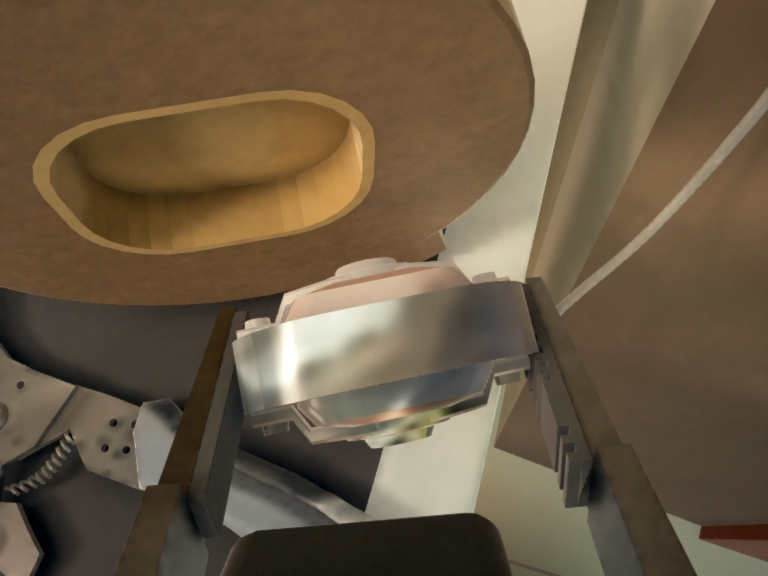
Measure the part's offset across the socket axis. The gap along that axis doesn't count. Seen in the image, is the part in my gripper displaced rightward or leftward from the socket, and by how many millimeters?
Rightward, 28 mm
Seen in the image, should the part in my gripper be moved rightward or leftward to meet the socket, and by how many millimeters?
Leftward, 28 mm
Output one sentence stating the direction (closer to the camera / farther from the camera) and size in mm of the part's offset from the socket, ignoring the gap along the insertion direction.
The part is 3 mm farther from the camera.
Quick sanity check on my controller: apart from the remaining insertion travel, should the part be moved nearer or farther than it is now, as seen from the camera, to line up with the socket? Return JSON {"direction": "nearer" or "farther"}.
{"direction": "nearer"}
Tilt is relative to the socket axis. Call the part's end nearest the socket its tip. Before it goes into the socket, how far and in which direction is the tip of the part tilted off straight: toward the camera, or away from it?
11° toward the camera
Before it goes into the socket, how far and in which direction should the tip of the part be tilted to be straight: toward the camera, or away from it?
11° away from the camera
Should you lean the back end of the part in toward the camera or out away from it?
toward
